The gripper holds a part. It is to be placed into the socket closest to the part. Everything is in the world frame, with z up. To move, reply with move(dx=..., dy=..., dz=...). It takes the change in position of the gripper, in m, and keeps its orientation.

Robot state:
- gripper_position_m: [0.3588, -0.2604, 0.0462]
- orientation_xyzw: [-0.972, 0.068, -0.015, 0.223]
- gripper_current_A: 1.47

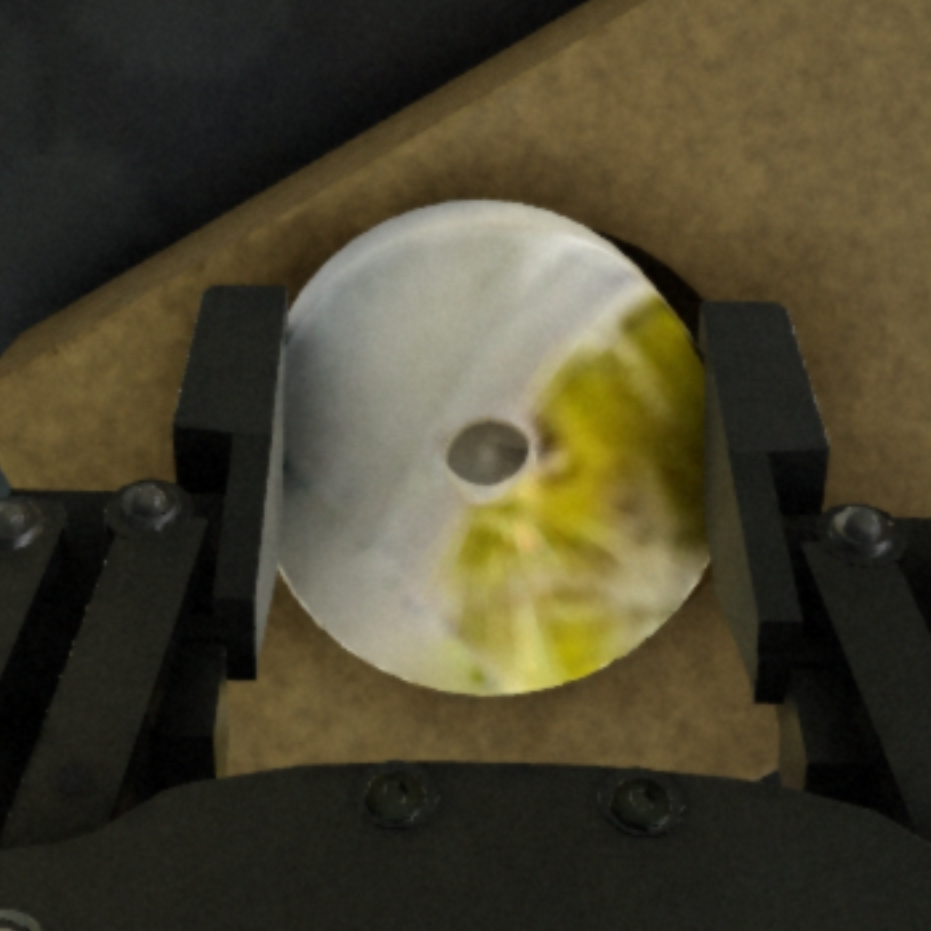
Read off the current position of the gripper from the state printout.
[0.3588, -0.2604, 0.0462]
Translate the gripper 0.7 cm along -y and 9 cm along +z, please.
move(dx=0.0000, dy=-0.0070, dz=0.0900)
